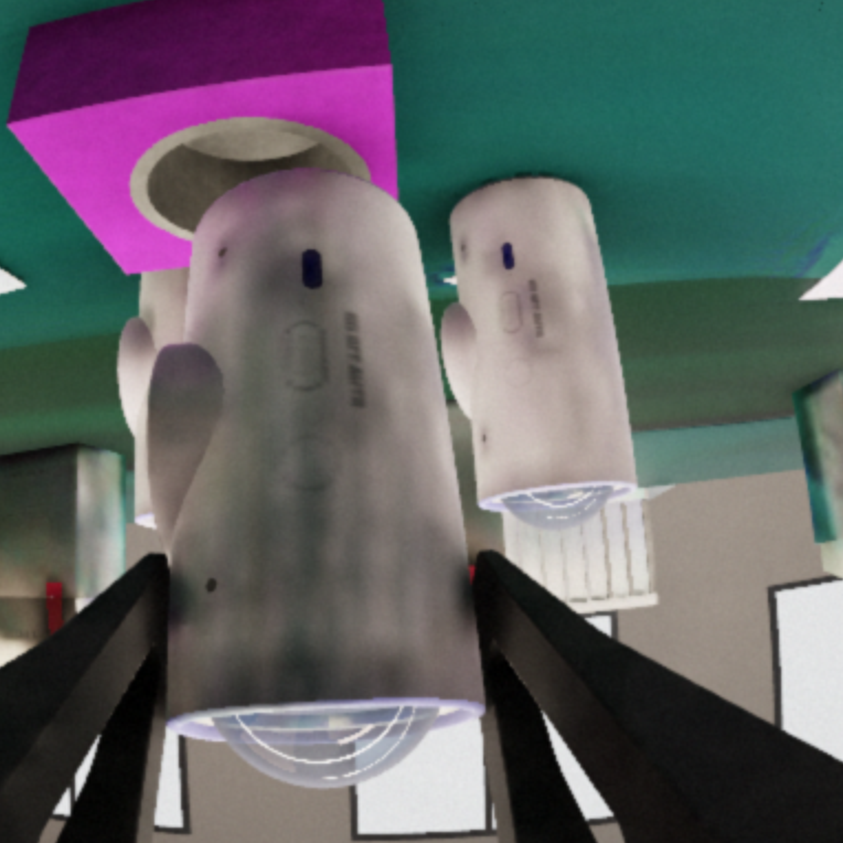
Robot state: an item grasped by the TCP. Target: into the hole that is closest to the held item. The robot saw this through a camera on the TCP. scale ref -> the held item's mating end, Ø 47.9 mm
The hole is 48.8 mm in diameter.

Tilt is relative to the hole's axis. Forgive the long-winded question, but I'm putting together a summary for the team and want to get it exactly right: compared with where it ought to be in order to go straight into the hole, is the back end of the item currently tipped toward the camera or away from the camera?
Toward
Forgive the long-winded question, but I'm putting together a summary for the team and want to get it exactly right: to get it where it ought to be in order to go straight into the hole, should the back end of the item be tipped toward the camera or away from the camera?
Away
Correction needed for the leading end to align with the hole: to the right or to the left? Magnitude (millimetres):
Left, 11.9 mm
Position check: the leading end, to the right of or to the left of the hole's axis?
Right
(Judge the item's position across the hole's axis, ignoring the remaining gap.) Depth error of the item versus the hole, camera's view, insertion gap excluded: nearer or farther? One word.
nearer
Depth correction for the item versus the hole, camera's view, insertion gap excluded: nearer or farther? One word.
farther
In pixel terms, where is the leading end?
[304, 251]
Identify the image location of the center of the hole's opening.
[250, 191]
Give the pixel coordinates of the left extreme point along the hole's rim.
[147, 196]
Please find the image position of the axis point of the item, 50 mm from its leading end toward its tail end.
[314, 460]
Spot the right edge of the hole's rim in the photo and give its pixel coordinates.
[354, 190]
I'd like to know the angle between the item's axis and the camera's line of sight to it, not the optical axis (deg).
46.0 deg
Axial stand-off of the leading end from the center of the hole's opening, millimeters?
20.8 mm
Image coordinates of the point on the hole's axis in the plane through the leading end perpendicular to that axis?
[250, 269]
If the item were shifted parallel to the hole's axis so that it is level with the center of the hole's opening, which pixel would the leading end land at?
[301, 170]
